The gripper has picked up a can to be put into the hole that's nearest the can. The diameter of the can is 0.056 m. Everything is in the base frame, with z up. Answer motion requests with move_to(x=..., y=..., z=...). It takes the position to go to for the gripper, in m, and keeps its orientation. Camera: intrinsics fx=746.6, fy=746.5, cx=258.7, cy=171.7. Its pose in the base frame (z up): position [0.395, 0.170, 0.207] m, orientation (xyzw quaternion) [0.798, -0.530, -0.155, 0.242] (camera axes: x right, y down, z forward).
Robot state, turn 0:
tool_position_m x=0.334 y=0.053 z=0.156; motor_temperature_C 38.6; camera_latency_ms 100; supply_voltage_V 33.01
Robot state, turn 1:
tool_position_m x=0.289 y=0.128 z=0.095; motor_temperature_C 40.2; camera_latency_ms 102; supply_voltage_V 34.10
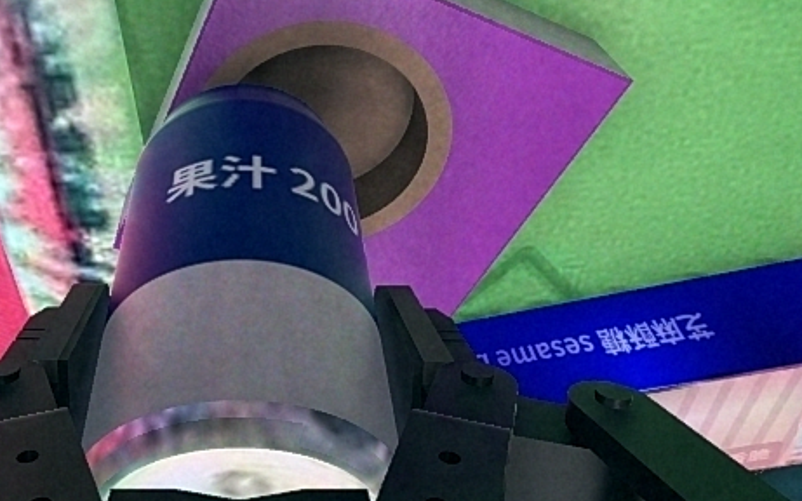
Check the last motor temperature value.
40.2 C

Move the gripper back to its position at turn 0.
move_to(x=0.334, y=0.053, z=0.156)

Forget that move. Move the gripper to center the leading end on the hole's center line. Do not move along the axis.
move_to(x=0.299, y=0.109, z=0.095)

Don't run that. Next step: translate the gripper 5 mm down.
move_to(x=0.289, y=0.128, z=0.090)
